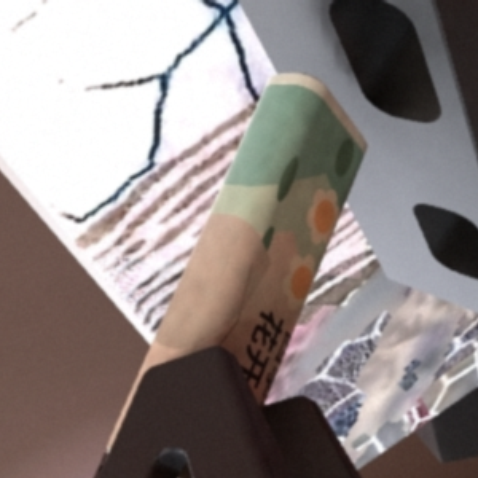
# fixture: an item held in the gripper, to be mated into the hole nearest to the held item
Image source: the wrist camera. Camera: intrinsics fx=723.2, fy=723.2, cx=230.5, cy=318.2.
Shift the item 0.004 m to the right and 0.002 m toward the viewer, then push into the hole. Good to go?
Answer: Not yet. Swing the item's back end 12° to the left, pivoting on its leading end. Twist it 4° clockwise, as seen from its back end. Then make that move, and push it straight in.

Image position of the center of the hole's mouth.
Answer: (386, 63)

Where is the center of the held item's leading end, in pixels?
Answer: (320, 112)

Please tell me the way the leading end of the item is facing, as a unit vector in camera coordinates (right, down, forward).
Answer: [0.38, -0.91, 0.18]

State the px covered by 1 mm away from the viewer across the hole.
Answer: 3.3

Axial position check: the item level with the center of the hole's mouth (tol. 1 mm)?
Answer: No

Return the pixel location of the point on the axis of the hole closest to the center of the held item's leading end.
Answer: (344, 122)

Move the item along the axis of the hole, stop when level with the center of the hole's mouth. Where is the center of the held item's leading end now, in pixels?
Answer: (362, 54)

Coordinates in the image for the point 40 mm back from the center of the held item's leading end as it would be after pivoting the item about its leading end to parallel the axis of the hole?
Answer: (188, 293)
